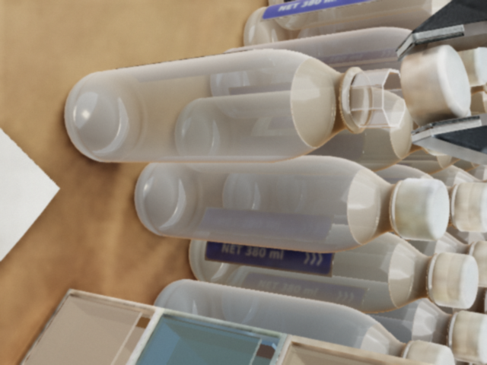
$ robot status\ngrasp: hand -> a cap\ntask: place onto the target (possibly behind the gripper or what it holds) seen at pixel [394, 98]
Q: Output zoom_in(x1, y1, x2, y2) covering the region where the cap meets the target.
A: zoom_in(347, 20, 487, 160)
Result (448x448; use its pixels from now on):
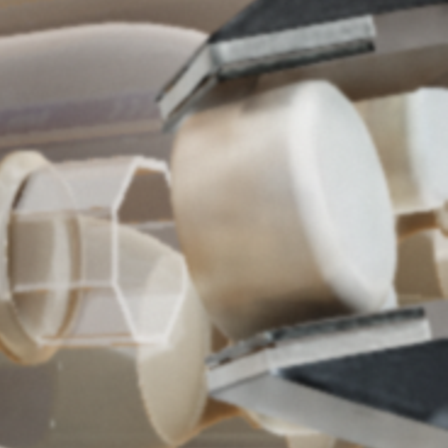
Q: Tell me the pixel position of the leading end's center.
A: [222, 231]
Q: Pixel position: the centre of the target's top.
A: [151, 251]
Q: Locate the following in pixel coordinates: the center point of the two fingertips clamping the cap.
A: [215, 226]
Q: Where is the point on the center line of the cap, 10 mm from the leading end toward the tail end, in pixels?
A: [295, 211]
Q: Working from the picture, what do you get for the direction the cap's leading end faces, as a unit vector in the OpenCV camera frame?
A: [-0.77, 0.17, 0.62]
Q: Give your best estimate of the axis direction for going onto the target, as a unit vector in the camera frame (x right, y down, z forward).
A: [-0.80, -0.02, 0.60]
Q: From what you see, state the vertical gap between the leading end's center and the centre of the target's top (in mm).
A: 8.9 mm
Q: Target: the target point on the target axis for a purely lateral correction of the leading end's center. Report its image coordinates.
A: [214, 246]
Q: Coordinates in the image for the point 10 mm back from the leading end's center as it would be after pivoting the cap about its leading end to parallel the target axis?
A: [297, 226]
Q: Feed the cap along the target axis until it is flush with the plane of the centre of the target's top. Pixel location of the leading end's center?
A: [159, 236]
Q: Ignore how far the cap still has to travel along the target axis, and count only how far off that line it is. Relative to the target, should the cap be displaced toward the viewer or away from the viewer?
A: Toward the viewer
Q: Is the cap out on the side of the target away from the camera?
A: Yes
